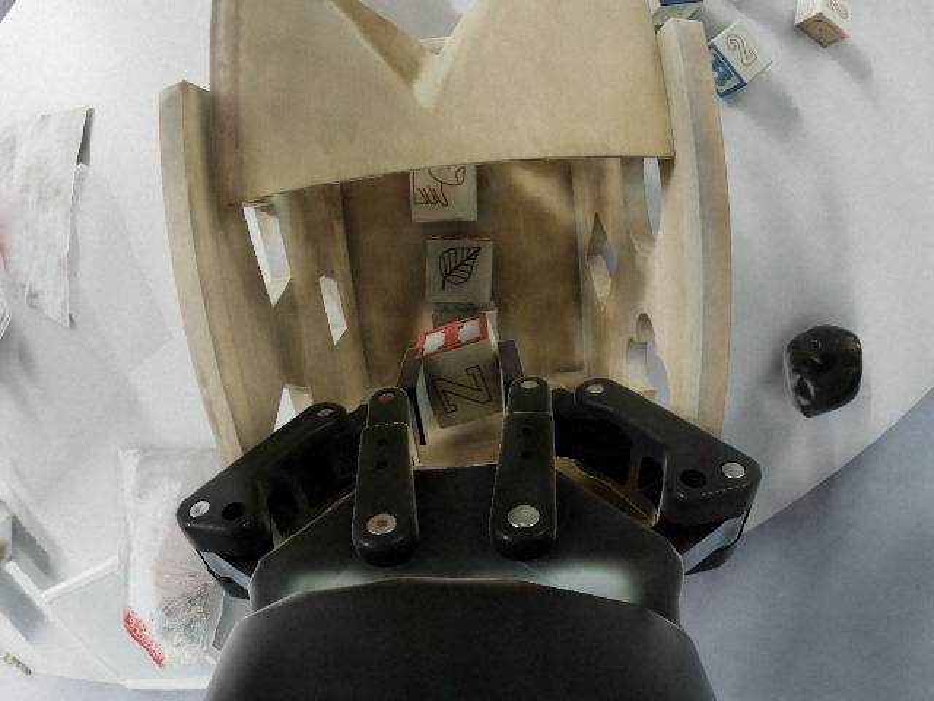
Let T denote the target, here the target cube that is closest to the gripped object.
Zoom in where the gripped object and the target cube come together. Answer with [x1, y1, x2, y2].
[360, 250, 510, 400]
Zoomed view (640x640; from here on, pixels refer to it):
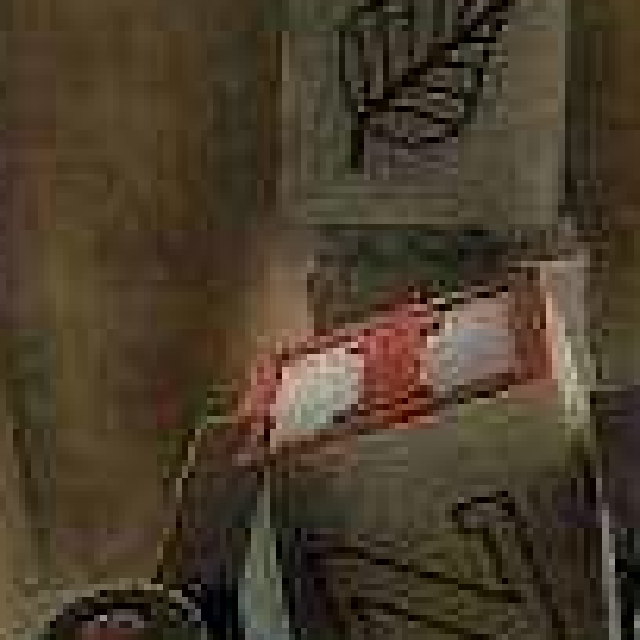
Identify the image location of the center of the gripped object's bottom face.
[447, 446]
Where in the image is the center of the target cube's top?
[454, 397]
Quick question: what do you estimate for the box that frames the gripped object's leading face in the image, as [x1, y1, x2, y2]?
[254, 262, 634, 617]
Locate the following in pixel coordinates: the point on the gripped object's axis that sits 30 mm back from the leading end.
[443, 582]
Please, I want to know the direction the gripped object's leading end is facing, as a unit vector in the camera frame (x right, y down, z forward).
[0.01, -0.38, 0.92]
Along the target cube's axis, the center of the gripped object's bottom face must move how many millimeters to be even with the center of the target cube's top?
Unclear when looking along the axis: about 13 to 35 mm. A side view would help.
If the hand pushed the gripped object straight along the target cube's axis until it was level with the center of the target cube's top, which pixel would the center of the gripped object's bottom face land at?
[452, 400]
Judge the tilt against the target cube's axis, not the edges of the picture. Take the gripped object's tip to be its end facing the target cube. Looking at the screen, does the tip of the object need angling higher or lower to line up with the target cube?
Lower
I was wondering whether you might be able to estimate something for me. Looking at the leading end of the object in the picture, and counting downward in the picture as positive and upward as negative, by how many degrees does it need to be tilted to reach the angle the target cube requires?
+7°
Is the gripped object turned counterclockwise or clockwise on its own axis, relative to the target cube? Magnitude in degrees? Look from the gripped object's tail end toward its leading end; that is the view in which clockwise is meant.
counterclockwise, 16°
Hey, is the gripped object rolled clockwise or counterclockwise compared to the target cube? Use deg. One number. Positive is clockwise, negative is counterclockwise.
-16
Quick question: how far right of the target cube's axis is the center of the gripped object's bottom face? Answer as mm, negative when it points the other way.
-0.2
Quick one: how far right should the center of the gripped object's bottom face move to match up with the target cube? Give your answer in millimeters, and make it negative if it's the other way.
+0.2
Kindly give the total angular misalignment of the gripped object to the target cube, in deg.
7°
